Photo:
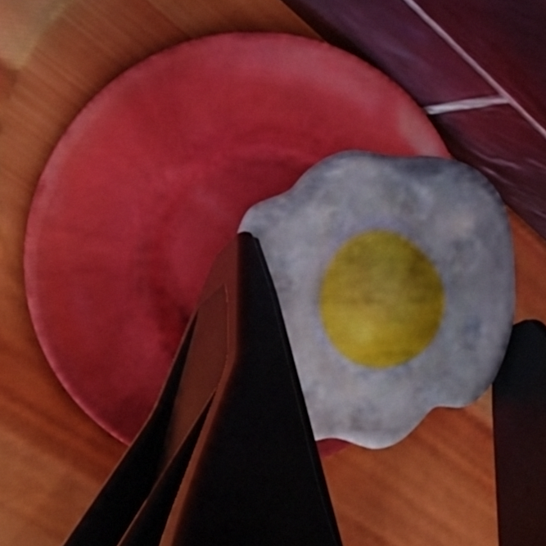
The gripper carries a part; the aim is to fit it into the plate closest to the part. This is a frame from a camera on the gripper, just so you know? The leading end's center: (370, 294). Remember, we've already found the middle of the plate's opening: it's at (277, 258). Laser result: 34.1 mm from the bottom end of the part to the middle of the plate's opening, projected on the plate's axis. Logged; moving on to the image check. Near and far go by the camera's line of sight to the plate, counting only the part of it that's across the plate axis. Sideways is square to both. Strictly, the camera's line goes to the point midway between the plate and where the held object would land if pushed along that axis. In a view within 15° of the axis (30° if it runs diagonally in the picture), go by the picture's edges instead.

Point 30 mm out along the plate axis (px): (323, 275)
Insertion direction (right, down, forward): [-0.41, -0.03, 0.91]
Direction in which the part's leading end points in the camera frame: [-0.41, -0.05, 0.91]
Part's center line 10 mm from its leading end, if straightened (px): (393, 303)
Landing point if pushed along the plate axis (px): (310, 272)

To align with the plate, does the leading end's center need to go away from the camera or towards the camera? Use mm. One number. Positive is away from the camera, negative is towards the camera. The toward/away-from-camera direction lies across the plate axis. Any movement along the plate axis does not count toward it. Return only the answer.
-8
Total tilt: 1°
